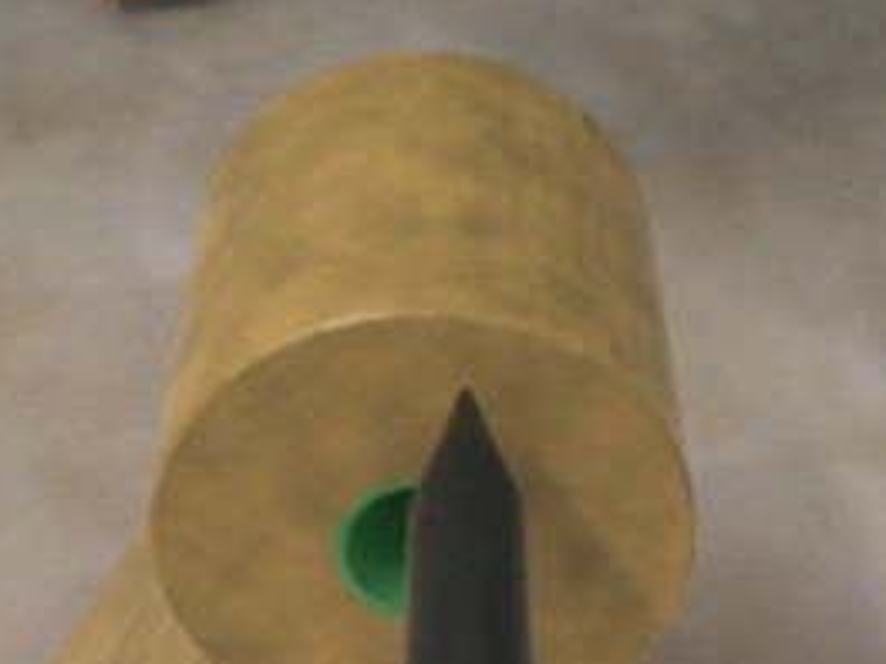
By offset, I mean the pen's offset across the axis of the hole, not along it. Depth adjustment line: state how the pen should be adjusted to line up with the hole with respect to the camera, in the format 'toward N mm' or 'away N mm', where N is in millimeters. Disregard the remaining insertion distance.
away 18.0 mm
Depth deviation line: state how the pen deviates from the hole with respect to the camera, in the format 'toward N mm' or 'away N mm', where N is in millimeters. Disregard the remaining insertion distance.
toward 18.0 mm
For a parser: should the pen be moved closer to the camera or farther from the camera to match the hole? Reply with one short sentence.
It should be moved farther from the camera.
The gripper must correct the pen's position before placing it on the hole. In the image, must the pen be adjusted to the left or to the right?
To the left
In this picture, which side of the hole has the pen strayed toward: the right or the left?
It has strayed toward the right.
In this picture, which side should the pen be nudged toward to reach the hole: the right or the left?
It should be nudged toward the left.
